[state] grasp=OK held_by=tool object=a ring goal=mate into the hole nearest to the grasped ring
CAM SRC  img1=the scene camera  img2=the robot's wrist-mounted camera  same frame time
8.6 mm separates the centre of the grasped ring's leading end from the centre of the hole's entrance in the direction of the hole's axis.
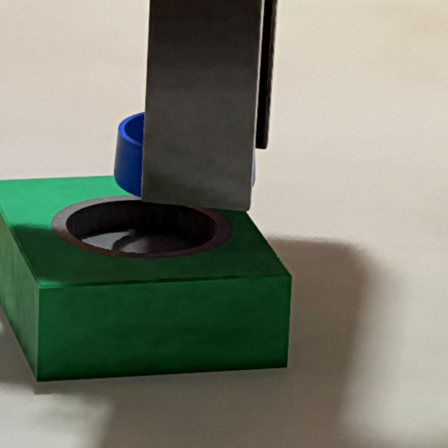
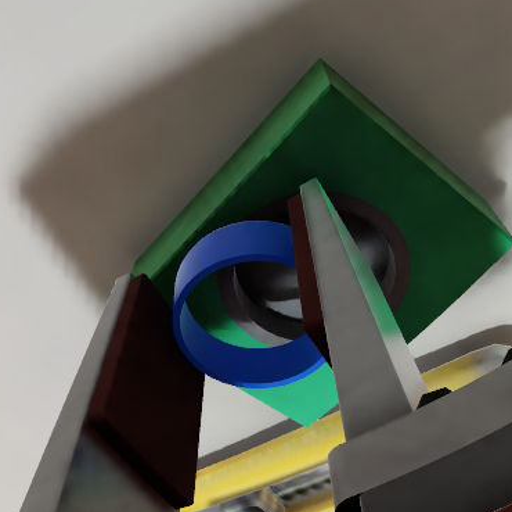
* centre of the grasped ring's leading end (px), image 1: [184, 180]
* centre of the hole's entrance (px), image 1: [141, 225]
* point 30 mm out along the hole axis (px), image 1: [146, 102]
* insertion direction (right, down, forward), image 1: [-0.05, 0.93, 0.35]
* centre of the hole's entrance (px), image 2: [315, 278]
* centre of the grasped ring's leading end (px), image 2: [257, 291]
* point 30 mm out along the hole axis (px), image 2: [328, 367]
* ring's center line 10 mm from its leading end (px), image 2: [257, 319]
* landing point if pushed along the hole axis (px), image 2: [257, 269]
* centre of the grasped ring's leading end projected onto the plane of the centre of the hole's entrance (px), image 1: [183, 214]

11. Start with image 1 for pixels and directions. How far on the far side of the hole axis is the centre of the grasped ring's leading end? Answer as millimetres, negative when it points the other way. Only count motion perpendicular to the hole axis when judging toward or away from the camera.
8.4

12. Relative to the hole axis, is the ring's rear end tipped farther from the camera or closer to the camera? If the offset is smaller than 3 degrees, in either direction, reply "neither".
neither

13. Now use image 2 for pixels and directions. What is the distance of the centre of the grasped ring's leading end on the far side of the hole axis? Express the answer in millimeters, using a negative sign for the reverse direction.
-3.6

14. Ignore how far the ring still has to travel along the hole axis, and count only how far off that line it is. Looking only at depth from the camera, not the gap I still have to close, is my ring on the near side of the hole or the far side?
It's on the near side.
